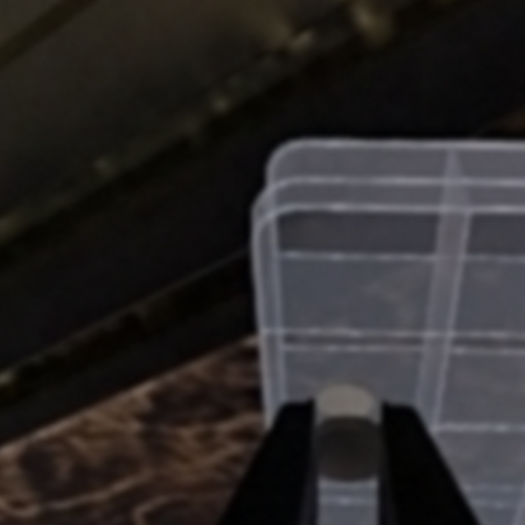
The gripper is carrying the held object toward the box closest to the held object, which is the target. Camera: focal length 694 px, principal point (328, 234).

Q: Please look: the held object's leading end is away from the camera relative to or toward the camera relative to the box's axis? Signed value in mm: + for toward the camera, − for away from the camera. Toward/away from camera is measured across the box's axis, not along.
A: 8.4

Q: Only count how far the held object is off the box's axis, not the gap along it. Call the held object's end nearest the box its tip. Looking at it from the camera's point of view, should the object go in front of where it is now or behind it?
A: behind

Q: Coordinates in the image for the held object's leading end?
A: (348, 436)

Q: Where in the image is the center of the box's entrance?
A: (353, 382)

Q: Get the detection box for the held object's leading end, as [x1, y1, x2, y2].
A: [308, 408, 388, 462]

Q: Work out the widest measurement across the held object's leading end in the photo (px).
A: 81 px

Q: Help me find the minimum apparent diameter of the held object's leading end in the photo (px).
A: 54 px

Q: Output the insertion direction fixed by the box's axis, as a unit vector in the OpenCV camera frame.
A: [0.02, -0.61, 0.79]

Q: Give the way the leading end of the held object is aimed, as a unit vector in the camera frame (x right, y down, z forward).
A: [0.04, -0.55, 0.83]

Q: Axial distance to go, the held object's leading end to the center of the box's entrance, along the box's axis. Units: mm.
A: 17.3 mm

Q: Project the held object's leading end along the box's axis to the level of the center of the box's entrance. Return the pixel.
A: (348, 349)

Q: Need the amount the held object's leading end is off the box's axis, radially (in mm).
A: 8.5 mm
